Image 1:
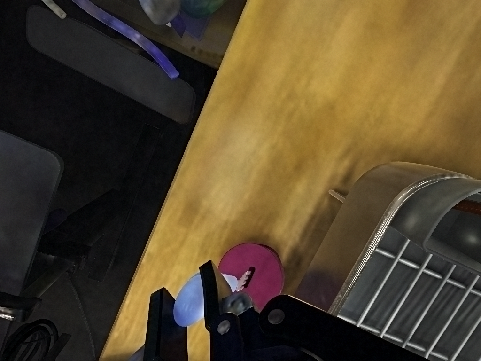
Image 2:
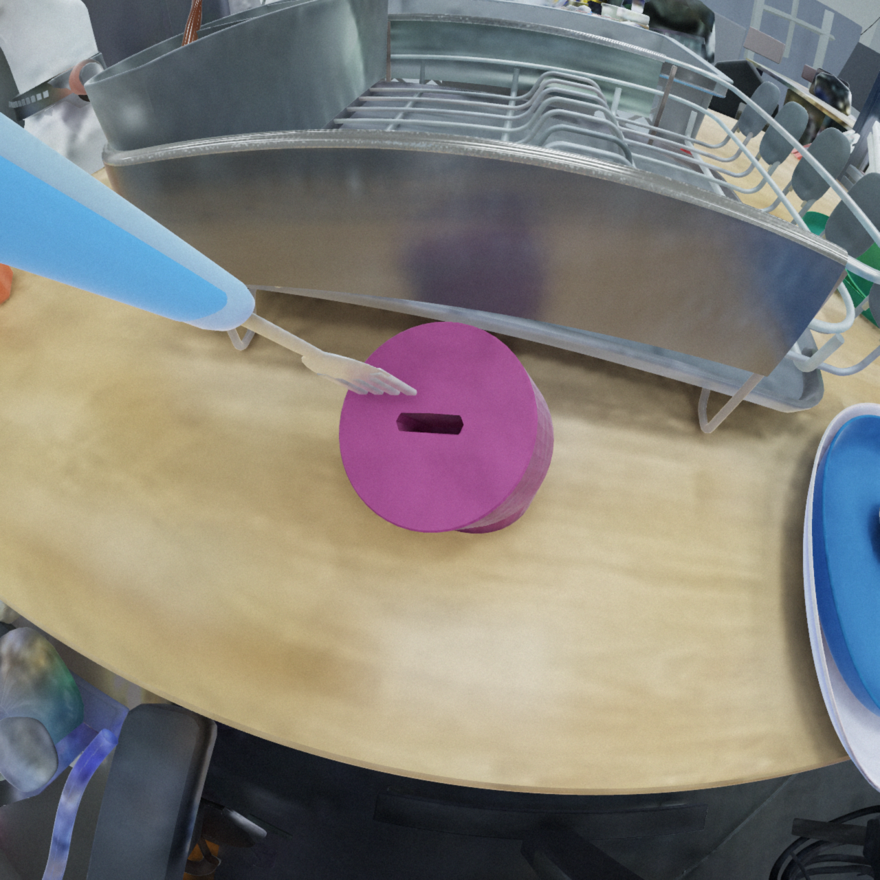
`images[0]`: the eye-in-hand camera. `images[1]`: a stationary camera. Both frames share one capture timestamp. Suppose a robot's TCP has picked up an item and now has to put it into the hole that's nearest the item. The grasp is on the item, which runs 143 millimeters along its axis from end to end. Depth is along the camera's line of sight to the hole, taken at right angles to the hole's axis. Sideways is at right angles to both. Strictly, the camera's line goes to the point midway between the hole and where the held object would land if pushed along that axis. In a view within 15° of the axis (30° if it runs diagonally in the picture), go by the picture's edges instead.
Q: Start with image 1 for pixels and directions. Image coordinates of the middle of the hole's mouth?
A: [248, 277]
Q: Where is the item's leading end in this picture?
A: [246, 279]
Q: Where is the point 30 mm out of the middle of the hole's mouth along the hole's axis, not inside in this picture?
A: [242, 278]
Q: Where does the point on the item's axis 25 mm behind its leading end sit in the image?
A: [240, 282]
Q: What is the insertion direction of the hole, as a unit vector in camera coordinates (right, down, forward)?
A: [0.21, 0.29, 0.93]
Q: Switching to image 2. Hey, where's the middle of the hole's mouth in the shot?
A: [428, 423]
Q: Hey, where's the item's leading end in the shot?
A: [387, 392]
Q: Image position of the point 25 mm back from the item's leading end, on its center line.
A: [335, 365]
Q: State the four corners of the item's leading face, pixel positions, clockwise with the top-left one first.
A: [359, 389], [417, 390], [417, 396], [358, 394]
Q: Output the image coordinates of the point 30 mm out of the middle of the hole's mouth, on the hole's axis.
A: [383, 402]
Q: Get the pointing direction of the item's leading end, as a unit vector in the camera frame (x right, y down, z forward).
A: [0.35, 0.14, 0.93]
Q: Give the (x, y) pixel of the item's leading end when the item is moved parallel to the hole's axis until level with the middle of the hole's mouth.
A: [428, 412]
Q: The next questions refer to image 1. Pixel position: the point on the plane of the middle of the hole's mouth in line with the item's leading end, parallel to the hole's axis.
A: [251, 278]
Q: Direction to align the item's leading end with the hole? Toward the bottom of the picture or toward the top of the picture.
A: up
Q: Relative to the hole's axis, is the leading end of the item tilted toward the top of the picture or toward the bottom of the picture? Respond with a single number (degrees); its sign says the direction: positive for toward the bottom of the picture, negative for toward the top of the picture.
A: -1.0
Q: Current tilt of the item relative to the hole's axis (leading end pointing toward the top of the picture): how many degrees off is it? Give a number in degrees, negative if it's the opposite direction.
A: 1.0
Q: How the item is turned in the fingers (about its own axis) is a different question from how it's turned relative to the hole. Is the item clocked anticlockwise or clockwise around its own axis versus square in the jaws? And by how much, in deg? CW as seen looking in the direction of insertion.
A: 33.2 degrees anticlockwise
